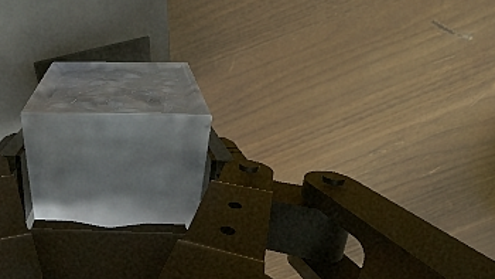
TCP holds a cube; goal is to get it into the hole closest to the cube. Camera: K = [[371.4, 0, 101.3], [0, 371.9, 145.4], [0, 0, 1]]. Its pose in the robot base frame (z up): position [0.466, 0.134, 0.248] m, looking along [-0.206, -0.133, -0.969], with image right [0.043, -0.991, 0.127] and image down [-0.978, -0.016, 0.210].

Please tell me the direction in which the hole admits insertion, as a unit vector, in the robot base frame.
[0.24, 0.20, -0.95]
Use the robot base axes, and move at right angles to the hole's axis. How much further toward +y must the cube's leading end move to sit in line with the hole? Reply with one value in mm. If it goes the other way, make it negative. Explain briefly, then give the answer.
Move to the right ≈ 0.0 mm, along [0.12, -0.98, -0.18]
Move toward the bottom of the picture ≈ 0.6 mm, along [-0.96, -0.08, -0.26]
y: 0.0 × -0.98 + 0.6 × -0.08 = 0.0 mm
Final answer: 0.0
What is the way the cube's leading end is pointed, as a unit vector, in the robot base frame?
[0.30, -0.18, -0.94]
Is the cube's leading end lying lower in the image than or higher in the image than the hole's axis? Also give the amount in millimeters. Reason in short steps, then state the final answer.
Leading end at [118, 120], hole at [101, 102]
Gap along the axis ≈ 24.7 mm
Pushed straight in, it lands at [101, 101]
Its miss has a component of 1.2 px toward the top of the picture
Scale that way ≈ 1.93 px/mm
Offset = 1.2 / 1.93 = 0.6 mm
Final answer: 0.6 mm higher
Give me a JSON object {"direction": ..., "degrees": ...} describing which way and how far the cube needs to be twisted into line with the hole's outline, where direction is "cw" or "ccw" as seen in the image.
{"direction": "ccw", "degrees": 7}
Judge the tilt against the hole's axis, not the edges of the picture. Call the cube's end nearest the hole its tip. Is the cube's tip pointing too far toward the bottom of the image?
No
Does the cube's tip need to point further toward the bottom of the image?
Yes
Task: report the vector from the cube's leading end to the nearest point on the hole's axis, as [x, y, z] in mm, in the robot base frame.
[-0.6, -0.1, -0.2]
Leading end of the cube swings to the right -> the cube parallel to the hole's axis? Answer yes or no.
No
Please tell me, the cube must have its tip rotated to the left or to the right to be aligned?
To the left.
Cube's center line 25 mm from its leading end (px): [117, 149]
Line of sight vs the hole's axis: 27 degrees
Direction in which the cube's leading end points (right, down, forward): [0.07, -0.49, 0.87]
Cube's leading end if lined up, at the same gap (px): [118, 121]
